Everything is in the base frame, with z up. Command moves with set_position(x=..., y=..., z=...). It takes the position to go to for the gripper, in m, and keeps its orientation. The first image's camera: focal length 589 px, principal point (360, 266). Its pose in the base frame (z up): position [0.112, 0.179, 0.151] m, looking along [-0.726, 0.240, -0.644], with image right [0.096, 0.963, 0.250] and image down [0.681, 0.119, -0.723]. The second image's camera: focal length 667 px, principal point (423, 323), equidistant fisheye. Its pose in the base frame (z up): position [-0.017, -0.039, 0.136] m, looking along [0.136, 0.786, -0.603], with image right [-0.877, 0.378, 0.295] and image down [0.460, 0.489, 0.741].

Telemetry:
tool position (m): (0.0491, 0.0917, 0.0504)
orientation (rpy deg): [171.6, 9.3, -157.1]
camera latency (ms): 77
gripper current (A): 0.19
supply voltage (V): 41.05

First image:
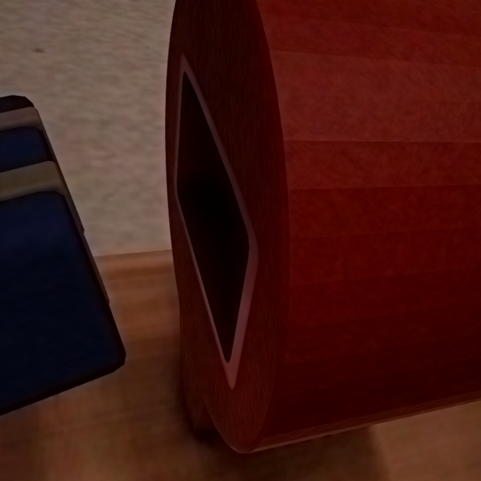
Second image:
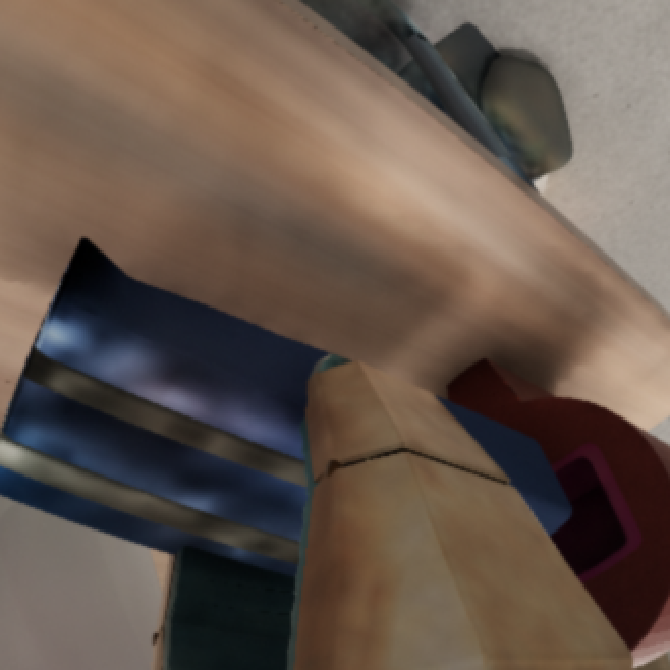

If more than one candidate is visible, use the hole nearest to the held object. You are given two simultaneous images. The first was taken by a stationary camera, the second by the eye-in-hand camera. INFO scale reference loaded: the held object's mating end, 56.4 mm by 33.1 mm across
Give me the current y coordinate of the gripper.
0.0917 m

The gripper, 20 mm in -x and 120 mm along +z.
set_position(x=0.0291, y=0.0917, z=0.1704)

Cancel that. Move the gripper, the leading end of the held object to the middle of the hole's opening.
set_position(x=0.0420, y=0.1144, z=0.0509)
